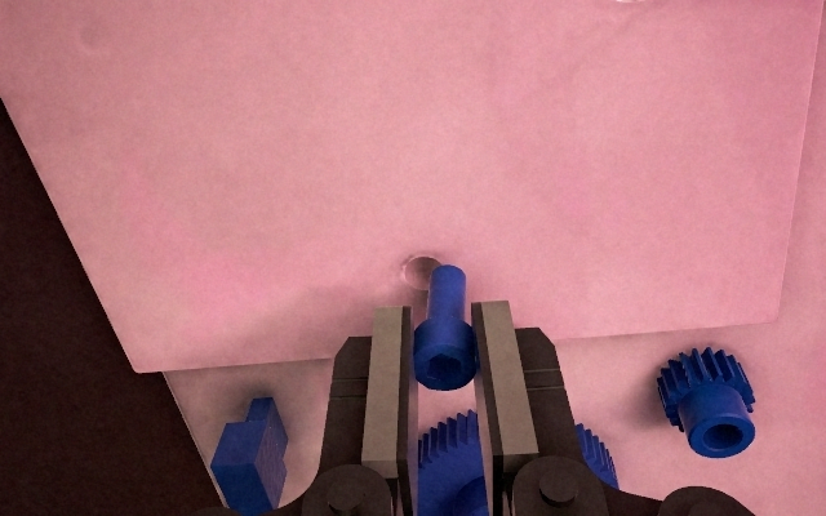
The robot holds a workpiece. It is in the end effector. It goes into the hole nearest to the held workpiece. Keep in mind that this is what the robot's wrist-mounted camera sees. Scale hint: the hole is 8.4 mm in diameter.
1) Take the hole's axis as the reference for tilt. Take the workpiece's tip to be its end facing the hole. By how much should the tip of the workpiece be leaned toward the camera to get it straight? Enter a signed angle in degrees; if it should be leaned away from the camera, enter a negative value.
-3°
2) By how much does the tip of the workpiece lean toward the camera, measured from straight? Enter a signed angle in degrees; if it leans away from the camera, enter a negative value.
3°
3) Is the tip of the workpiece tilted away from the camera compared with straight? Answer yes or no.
no
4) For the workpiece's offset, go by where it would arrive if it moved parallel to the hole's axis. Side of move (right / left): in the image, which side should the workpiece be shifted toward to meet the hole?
Left
